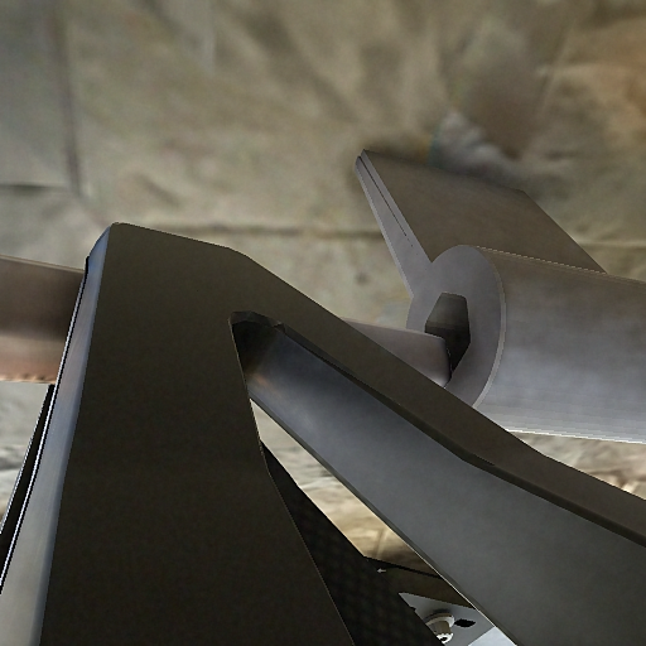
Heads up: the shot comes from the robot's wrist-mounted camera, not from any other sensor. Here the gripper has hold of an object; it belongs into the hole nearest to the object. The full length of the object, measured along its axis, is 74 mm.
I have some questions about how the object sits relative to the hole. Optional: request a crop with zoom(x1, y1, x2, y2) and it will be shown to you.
zoom(310, 170, 610, 470)
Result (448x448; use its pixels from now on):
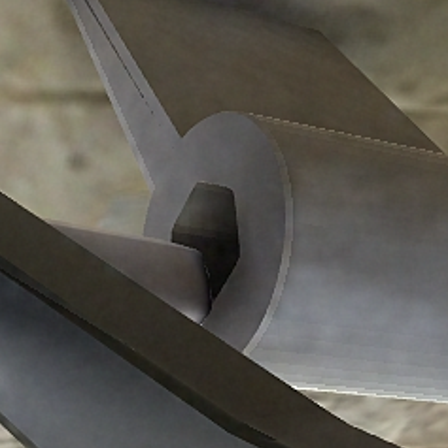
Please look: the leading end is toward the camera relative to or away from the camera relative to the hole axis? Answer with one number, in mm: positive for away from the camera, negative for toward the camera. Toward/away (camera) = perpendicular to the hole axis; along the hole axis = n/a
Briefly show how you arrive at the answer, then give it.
Leading end at [172, 294], hole at [203, 243]
Gap along the axis ≈ 3.8 mm
Pushed straight in, it lands at [206, 298]
Its miss has a component of 10.4 px toward the camera
Scale that way ≈ 5.32 px/mm
Offset = 10.4 / 5.32 = 2.0 mm
Final answer: -2.0
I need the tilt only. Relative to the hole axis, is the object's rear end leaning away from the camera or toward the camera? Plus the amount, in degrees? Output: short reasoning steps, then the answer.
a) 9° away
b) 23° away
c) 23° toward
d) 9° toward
If it were straight, the object would be seen about 61° from end-on
It's seen about 38° from end-on
Its rear end leans 61 - 38 = 23° toward the camera, so its leading end points away from the camera
Final answer: c
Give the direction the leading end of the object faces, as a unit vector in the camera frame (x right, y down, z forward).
[0.73, 0.12, 0.67]
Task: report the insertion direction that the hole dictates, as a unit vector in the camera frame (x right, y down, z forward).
[0.93, 0.14, 0.33]
